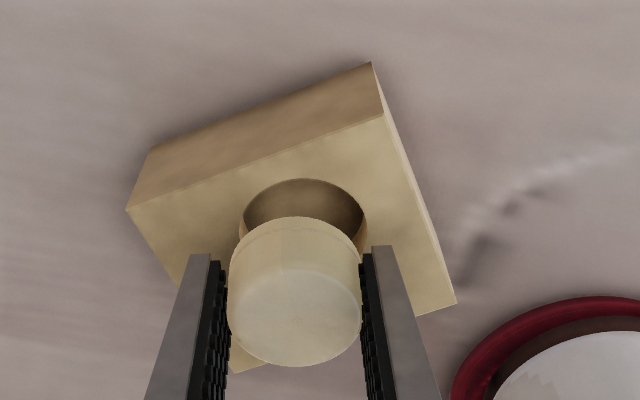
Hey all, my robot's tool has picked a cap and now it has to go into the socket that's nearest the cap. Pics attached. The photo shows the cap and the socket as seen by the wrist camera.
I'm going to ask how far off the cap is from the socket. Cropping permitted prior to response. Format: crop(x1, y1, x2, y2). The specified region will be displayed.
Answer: crop(150, 140, 400, 390)
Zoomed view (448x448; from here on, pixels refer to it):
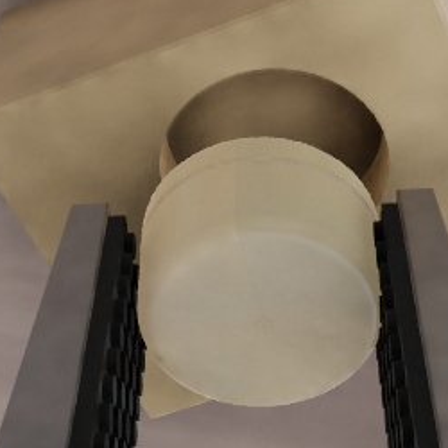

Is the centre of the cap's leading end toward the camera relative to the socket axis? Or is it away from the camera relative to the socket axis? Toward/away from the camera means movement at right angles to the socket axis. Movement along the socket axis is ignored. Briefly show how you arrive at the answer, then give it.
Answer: Leading end at (261, 233), socket at (275, 168)
Gap along the axis ≈ 11.0 mm
Pushed straight in, it lands at (261, 183)
Its miss has a component of 15.1 px away from the camera
Scale that way ≈ 6.09 px/mm
Offset = 15.1 / 6.09 = 2.5 mm
Answer: away

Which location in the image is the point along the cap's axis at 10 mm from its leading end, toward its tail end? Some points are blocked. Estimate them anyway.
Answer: (261, 284)

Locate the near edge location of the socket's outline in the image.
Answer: (275, 68)

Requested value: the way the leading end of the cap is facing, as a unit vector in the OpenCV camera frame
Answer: [-0.03, -0.52, 0.85]

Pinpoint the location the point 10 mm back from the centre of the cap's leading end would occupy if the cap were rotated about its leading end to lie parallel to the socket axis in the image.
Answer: (261, 283)
